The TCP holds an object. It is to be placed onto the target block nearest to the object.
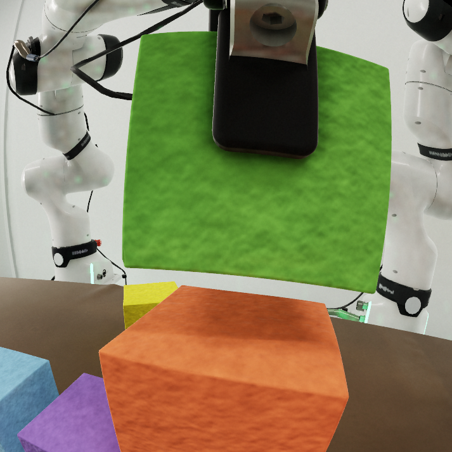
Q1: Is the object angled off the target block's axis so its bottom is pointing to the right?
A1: no
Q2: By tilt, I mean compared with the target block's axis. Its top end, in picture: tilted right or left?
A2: right
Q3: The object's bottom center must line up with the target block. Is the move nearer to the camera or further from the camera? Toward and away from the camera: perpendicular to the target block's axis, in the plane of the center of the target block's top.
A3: nearer
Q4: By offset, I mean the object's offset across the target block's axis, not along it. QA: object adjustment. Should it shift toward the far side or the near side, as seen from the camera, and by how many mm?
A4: Near side, 11 mm
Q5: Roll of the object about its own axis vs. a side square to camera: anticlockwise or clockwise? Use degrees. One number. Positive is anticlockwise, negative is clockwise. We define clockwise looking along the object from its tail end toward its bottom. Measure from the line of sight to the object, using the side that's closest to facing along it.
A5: 4.4
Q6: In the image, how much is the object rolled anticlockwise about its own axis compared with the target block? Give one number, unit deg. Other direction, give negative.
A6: 11.7
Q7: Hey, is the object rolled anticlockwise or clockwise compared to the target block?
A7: anticlockwise
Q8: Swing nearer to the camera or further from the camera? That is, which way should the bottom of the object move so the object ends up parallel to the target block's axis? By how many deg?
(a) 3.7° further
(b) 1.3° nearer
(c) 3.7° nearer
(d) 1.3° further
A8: a
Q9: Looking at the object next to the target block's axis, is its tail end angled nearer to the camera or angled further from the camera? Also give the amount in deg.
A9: 3.7° further
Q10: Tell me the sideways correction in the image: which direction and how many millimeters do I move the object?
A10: Left, 1 mm
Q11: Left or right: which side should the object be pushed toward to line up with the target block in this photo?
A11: left
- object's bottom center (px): [247, 259]
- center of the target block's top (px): [239, 320]
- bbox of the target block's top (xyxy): [95, 284, 354, 397]
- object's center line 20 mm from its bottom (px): [252, 199]
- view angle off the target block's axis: 66.6°
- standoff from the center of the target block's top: 17 mm
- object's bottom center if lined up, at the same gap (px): [243, 266]
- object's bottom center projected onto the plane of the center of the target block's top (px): [243, 308]
